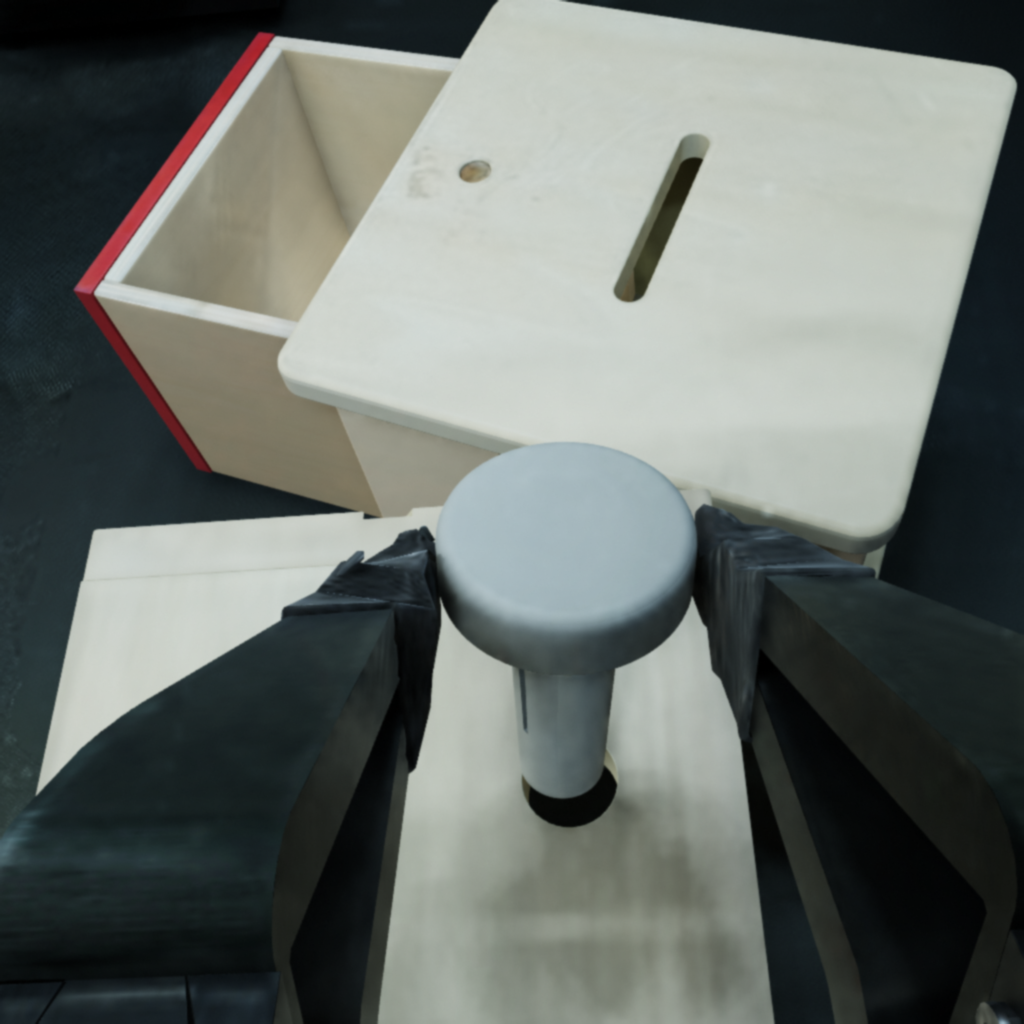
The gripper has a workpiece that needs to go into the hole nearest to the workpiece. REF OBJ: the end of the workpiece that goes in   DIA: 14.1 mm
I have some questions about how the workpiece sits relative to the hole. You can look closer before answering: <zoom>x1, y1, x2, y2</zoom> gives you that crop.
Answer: <zoom>330, 500, 770, 940</zoom>
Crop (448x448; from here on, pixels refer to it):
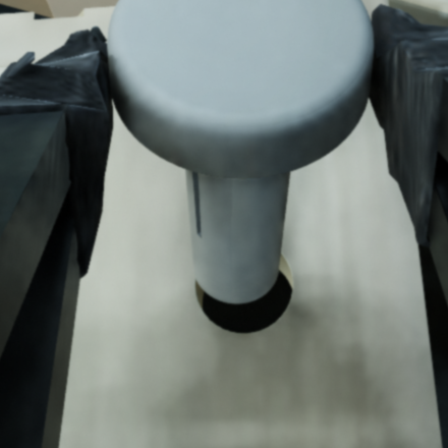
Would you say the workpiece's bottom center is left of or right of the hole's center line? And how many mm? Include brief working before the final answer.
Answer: Bottom at (236, 267), hole at (243, 283)
Gap along the axis ≈ 10.3 mm
Pushed straight in, it lands at (240, 286)
Its miss has a component of 3.7 px left
Scale that way ≈ 5.95 px/mm
Offset = 3.7 / 5.95 = 0.6 mm
=> left, 0.6 mm
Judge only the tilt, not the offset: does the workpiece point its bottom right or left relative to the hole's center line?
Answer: left
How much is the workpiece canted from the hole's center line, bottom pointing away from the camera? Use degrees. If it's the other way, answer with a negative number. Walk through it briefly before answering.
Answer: Bottom at (236, 267)
50 mm back along its center line: (239, 54)
If it were straight, that would be at (205, 140)
The difference has a component of 82.9 px away from the camera
At about 7.17 px/mm, that's 82.9 / 7.17 = 11.6 mm
Its top leans asin(11.6 / 50) = 13° that way, so its bottom points toward the camera
=> -13
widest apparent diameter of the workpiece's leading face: 86 px
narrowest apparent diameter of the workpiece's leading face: 74 px
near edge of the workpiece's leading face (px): (246, 304)
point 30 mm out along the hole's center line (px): (229, 222)
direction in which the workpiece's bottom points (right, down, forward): [0.02, 0.71, 0.71]
